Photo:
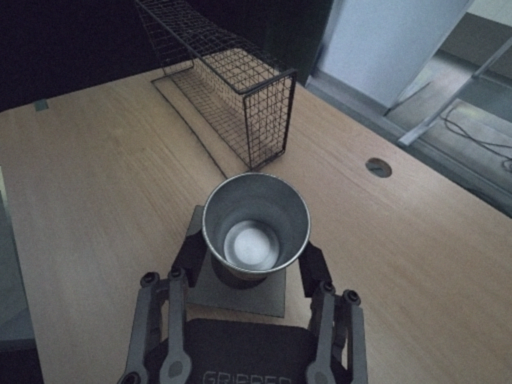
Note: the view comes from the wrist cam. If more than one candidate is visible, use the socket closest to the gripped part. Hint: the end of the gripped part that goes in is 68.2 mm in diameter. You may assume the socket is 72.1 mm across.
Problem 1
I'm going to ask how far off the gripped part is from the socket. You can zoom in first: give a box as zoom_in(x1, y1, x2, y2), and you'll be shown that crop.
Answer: zoom_in(160, 170, 320, 330)
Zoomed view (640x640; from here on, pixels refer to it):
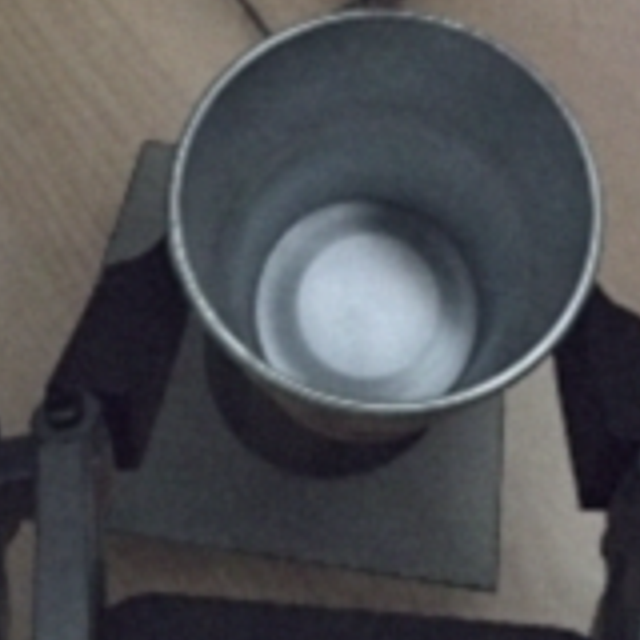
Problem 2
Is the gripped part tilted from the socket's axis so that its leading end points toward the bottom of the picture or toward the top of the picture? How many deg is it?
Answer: 0°
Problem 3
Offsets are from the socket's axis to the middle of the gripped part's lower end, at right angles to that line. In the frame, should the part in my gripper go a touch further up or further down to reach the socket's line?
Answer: down
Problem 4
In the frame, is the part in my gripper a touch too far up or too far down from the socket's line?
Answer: up
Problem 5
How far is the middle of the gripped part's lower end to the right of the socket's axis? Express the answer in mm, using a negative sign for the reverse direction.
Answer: 9.5
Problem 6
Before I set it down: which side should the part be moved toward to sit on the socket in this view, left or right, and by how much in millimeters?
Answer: Left, 9.5 millimeters
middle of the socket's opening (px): [332, 335]
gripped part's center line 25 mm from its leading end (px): [372, 278]
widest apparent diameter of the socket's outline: 264 px
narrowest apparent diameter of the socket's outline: 253 px
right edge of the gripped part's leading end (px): [490, 307]
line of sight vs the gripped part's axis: 15°
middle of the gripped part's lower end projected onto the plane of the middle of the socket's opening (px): [366, 317]
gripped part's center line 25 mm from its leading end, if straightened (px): [372, 277]
